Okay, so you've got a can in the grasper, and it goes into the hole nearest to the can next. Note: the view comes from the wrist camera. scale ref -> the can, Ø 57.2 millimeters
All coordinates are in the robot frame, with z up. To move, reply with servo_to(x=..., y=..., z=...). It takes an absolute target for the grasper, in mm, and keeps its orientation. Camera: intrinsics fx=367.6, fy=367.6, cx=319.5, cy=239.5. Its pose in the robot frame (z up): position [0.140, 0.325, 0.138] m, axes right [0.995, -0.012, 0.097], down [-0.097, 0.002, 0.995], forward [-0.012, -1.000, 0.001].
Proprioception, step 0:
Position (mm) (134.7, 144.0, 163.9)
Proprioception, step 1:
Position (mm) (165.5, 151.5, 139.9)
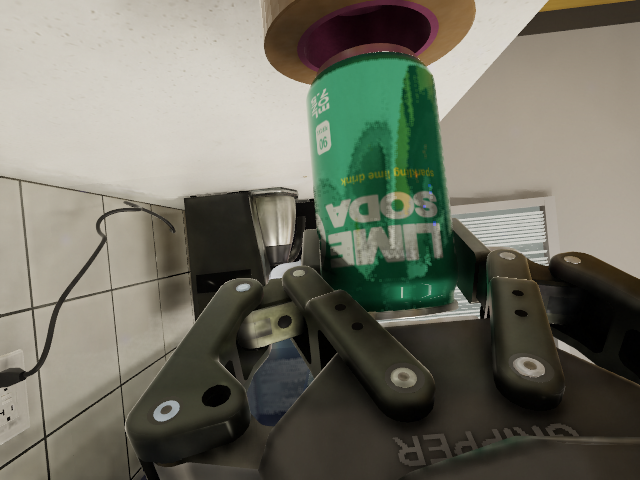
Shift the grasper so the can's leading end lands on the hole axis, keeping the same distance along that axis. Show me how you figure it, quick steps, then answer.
Now at (165.5, 151.5, 139.9)
Move by (2.1, -5.4, 0.0)
x: 165.5 + 2.1 = 167.6
y: 151.5 - 5.4 = 146.1
z: 139.9 + 0.0 = 139.9
=> servo_to(x=167.6, y=146.1, z=139.9)
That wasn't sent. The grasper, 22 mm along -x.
servo_to(x=143.5, y=151.5, z=139.9)
